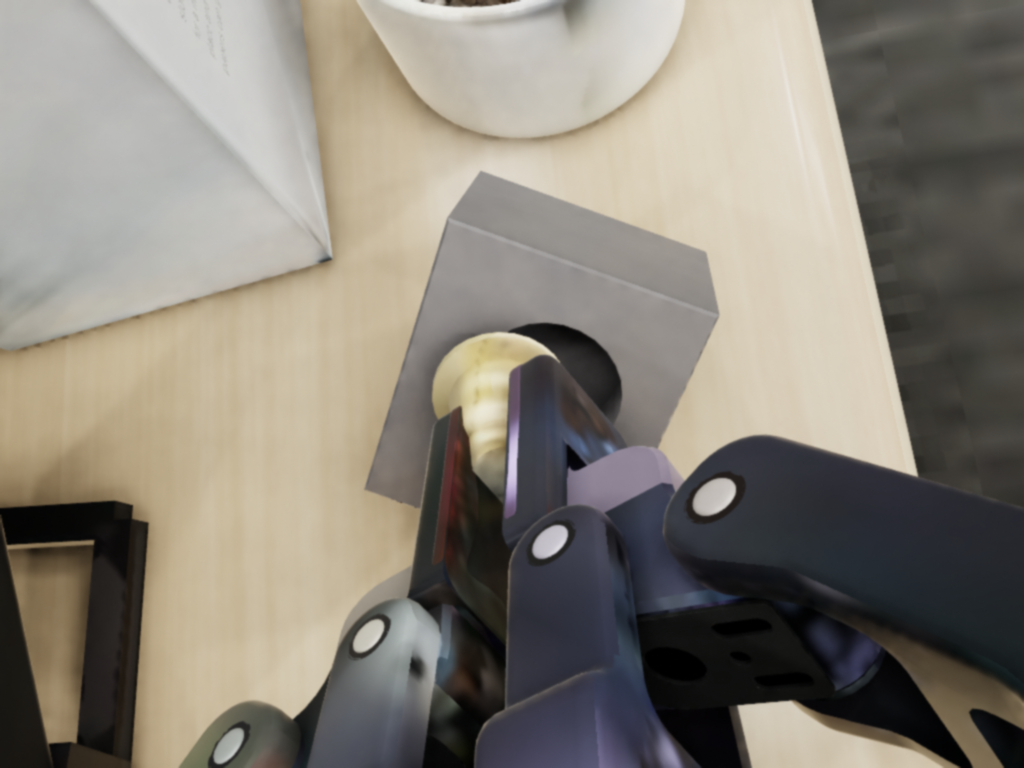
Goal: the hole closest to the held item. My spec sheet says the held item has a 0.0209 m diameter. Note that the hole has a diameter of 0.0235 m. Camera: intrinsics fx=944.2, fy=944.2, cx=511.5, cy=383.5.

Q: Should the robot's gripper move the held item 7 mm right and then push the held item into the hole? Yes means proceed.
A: No. Tilt the held item's rear end 9° left and 4° to the near side, pivoting on its leading end. Then make that move, and push it straight in.

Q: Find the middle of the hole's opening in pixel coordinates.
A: (546, 393)

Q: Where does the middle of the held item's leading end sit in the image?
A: (500, 392)

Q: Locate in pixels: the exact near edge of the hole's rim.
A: (565, 325)

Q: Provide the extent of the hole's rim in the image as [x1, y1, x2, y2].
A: [472, 322, 622, 458]

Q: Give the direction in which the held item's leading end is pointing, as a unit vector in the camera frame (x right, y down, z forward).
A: [-0.01, -0.51, 0.86]

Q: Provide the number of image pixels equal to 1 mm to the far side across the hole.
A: 5.7

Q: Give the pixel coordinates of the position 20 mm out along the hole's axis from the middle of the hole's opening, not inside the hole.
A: (533, 455)

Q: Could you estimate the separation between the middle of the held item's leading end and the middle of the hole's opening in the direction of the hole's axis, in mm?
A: 3

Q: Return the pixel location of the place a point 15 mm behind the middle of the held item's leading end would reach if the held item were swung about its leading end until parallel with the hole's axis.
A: (486, 438)

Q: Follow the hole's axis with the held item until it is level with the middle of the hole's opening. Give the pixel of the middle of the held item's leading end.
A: (503, 383)
